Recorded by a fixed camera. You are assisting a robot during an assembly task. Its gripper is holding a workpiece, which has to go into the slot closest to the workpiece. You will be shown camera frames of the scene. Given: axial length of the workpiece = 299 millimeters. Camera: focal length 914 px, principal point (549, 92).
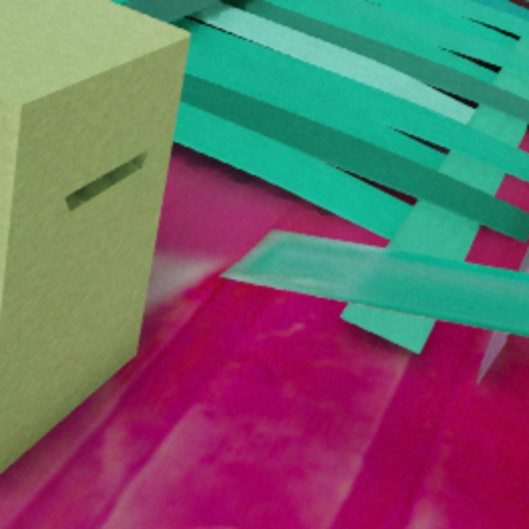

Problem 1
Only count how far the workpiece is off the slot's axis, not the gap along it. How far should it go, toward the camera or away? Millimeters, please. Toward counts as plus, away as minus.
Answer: +12.0 mm
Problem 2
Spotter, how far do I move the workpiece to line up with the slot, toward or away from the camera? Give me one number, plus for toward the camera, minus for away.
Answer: +12.0 mm
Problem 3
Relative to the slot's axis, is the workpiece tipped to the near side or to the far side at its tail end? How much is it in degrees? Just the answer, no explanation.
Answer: Near side, 10°
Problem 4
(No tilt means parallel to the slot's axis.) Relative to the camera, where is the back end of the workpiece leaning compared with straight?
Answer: Toward the camera
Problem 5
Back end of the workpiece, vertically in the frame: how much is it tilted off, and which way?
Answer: 11°, up
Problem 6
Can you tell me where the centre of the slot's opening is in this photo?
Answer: (108, 180)
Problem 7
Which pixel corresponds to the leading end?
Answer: (245, 252)
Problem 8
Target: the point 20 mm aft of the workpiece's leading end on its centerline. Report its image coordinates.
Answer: (369, 276)
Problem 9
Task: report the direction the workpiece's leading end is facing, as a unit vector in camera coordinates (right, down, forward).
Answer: [-0.97, -0.13, 0.22]
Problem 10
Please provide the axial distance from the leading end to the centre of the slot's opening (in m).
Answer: 0.0181 m
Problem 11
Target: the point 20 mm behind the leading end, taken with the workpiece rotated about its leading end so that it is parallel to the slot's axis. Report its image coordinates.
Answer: (367, 303)
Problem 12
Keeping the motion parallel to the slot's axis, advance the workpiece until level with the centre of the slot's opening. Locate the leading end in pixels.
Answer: (138, 208)
